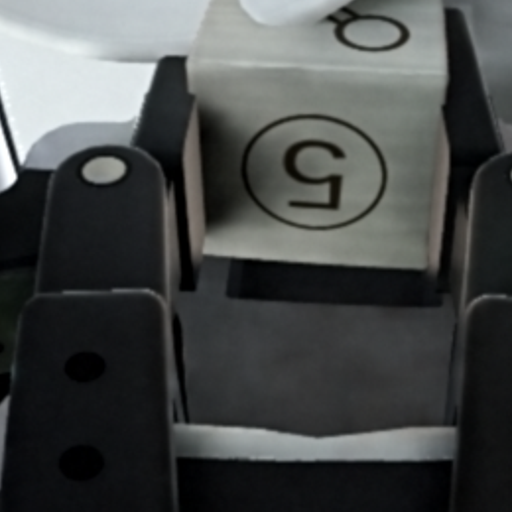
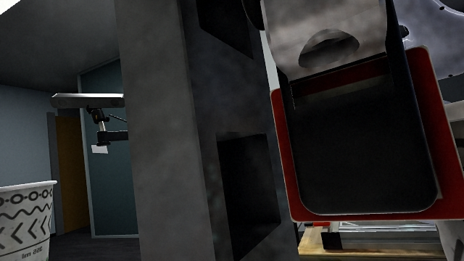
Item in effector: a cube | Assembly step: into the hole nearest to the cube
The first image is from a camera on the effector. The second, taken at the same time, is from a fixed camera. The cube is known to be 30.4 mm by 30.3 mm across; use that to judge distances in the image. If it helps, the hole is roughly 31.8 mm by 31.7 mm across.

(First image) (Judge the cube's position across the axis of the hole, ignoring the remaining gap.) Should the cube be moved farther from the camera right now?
Yes
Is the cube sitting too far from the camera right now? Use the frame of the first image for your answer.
No
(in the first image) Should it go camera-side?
No.
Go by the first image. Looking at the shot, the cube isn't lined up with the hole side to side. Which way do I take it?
Right
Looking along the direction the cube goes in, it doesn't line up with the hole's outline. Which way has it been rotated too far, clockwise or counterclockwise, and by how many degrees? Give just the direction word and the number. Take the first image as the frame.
clockwise 2.8
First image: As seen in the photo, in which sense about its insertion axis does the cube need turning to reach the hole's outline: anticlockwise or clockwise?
anticlockwise
